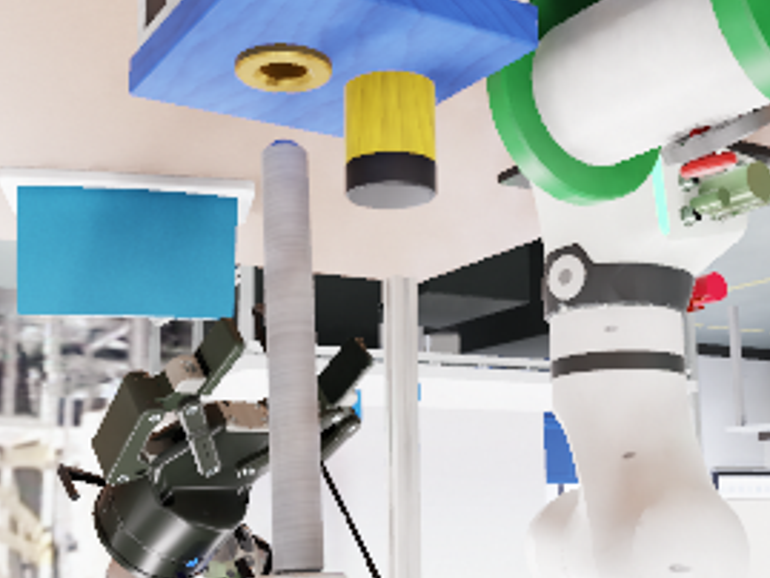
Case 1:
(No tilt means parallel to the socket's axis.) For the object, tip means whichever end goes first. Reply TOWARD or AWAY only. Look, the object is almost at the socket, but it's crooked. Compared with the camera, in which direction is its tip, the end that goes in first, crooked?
AWAY
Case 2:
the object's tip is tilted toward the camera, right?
no
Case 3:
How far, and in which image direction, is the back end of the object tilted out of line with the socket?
2° to the right
